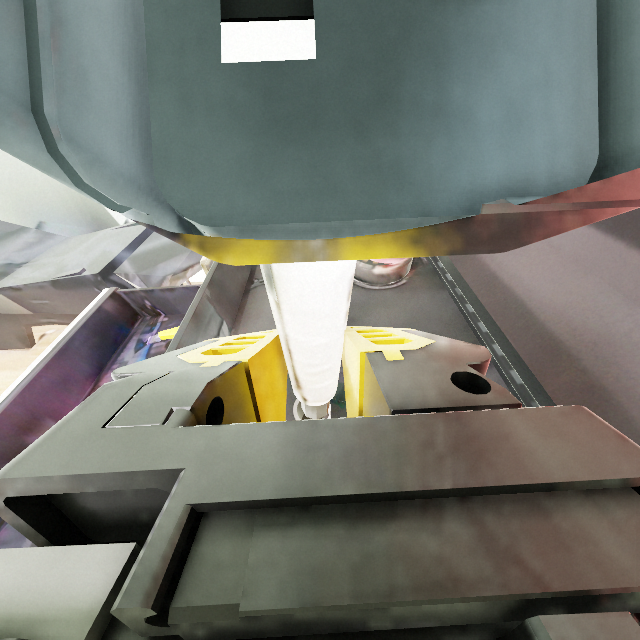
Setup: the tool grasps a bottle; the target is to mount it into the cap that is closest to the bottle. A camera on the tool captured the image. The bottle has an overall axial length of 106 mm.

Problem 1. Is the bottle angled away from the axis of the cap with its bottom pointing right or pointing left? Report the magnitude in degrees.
left, 4 degrees

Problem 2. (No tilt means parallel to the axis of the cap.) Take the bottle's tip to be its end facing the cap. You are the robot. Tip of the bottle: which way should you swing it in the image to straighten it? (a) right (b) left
a

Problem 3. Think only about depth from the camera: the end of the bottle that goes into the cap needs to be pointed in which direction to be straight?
Away from the camera

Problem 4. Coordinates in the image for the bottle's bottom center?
(315, 406)

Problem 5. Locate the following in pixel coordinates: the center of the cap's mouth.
(311, 408)

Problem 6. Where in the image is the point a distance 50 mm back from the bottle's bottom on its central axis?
(313, 353)

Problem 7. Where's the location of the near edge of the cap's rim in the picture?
(315, 423)

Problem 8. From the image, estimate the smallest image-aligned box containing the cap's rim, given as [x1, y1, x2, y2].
[297, 394, 326, 423]

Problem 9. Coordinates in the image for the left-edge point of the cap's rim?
(297, 412)

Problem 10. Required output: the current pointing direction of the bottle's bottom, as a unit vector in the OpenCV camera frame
[0.01, 0.75, 0.66]

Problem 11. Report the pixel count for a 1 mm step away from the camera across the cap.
1.6

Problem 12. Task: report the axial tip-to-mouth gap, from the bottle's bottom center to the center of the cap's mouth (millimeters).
2.1 mm

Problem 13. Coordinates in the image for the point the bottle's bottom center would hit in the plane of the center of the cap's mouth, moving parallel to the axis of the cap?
(316, 407)

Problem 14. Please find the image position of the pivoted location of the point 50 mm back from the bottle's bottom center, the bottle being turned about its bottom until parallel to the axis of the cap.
(307, 363)
